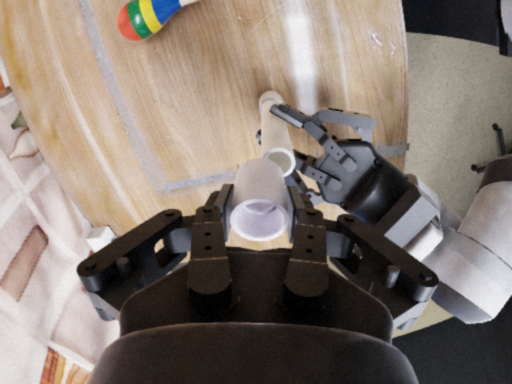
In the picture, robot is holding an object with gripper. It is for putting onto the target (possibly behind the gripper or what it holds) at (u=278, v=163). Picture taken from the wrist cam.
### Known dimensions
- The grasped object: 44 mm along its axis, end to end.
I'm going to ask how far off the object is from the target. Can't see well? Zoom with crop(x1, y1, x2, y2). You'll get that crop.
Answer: crop(190, 120, 320, 250)
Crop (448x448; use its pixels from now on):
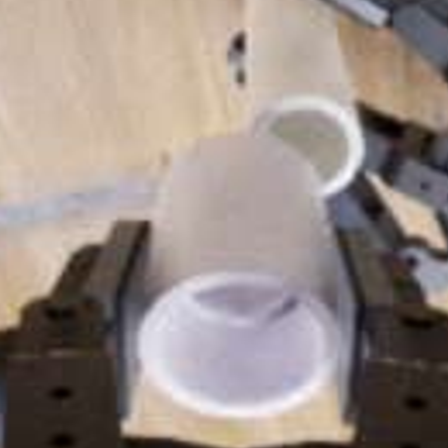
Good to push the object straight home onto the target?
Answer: Not yet. Shift the object 0.0137 m to the right and 0.0014 m toward the viewer. Then guide it straight on.
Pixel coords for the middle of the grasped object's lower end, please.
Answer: (241, 202)
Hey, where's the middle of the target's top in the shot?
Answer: (303, 150)
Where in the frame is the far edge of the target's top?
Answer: (304, 201)
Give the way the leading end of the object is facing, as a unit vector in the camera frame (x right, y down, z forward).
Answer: [0.02, -0.60, 0.80]
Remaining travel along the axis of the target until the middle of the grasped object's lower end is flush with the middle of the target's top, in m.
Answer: 0.0181 m
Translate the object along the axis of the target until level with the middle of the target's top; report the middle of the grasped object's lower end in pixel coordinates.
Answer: (242, 158)
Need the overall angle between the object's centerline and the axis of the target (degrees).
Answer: 0.9
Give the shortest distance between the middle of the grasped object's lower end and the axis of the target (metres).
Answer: 0.0138
